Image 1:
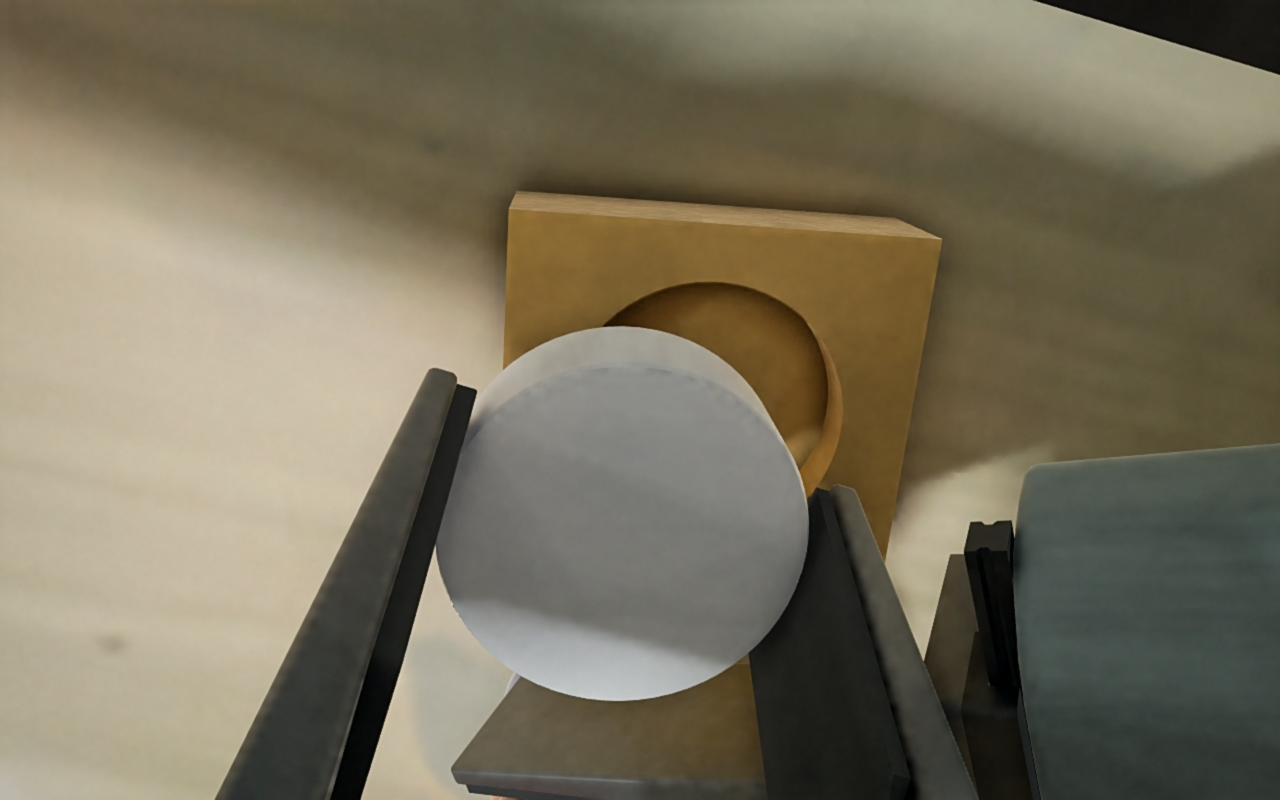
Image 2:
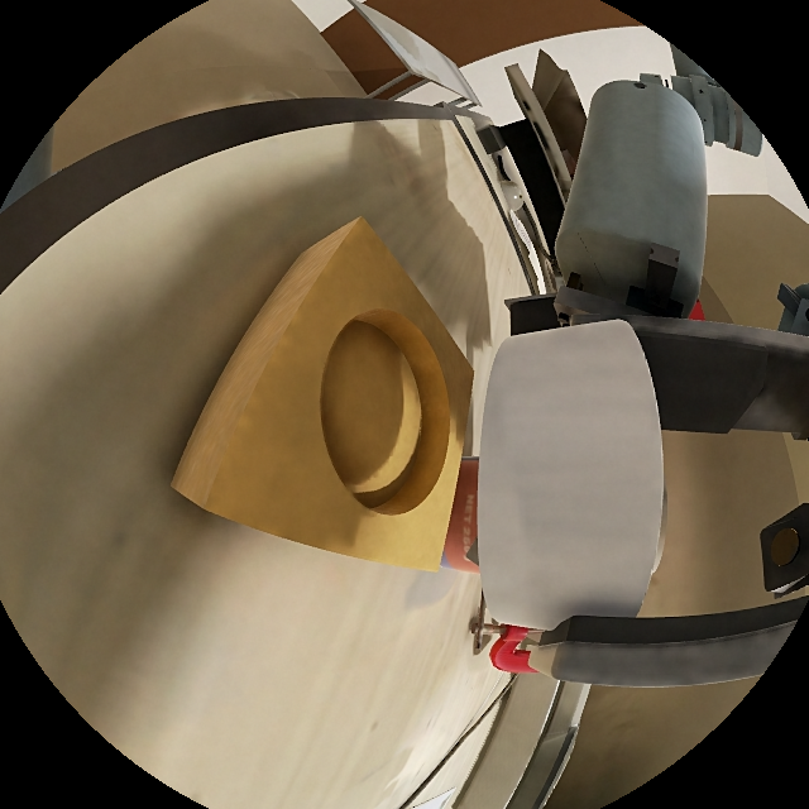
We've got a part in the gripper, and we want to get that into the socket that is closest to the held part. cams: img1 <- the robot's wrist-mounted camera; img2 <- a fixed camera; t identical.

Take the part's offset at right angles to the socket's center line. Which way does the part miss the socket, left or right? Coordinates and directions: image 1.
left
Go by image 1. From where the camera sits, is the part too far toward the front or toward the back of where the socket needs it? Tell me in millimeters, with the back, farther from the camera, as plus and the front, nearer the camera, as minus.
-6.1 mm
